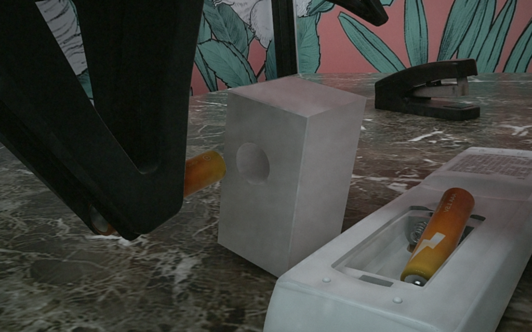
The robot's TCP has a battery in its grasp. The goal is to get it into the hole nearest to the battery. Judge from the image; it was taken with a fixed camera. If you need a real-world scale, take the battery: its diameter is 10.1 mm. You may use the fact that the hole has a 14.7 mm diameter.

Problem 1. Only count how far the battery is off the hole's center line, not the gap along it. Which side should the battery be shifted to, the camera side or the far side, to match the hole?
The camera side, 1.0 mm.

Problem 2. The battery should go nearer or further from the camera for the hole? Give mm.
Nearer, 1.0 mm.

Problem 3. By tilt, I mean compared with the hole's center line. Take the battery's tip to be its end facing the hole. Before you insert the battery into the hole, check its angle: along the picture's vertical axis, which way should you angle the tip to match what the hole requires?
Down

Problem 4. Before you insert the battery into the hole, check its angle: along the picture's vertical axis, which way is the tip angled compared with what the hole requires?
Up
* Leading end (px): [217, 163]
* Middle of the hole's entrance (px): [252, 163]
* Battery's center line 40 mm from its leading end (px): [110, 213]
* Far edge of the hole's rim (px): [238, 169]
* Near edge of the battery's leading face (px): [227, 159]
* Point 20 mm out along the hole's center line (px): [210, 181]
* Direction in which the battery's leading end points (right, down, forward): [0.61, -0.32, 0.72]
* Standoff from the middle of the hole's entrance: 13.7 mm
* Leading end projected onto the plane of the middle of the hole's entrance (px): [246, 153]
